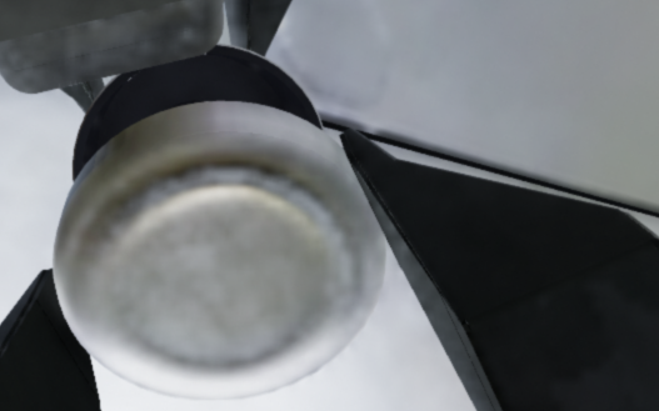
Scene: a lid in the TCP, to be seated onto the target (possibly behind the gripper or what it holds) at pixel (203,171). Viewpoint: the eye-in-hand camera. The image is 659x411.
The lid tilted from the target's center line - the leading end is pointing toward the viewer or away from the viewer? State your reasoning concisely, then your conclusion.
If it were straight, the lid would be seen about 25° from end-on
It's seen about 34° from end-on
Its back end leans 34 - 25 = 9° away from the viewer, so its leading end points toward the viewer
Final answer: Toward
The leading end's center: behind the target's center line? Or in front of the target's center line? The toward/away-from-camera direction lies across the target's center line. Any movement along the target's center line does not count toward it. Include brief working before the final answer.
Leading end at [220, 246], target at [203, 171]
Gap along the axis ≈ 32.0 mm
Pushed straight on, it lands at [203, 192]
Its miss has a component of 19.9 px away from the viewer
Scale that way ≈ 3.86 px/mm
Offset = 19.9 / 3.86 = 5.2 mm
Final answer: Behind
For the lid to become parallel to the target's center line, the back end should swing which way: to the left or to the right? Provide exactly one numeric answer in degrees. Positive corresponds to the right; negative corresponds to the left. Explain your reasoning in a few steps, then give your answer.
Leading end at [220, 246]
10 mm back along its center line: [223, 275]
If it were straight, that would be at [227, 267]
The difference has a component of 6.0 px to the left
At about 5.2 px/mm, that's 6.0 / 5.2 = 1.2 mm
Its back end leans asin(1.2 / 10) = 7° that way, so its leading end points to the right
Final answer: 7
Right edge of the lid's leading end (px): [373, 205]
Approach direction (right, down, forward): [-0.17, -0.31, 0.94]
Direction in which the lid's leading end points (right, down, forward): [-0.09, -0.47, 0.88]
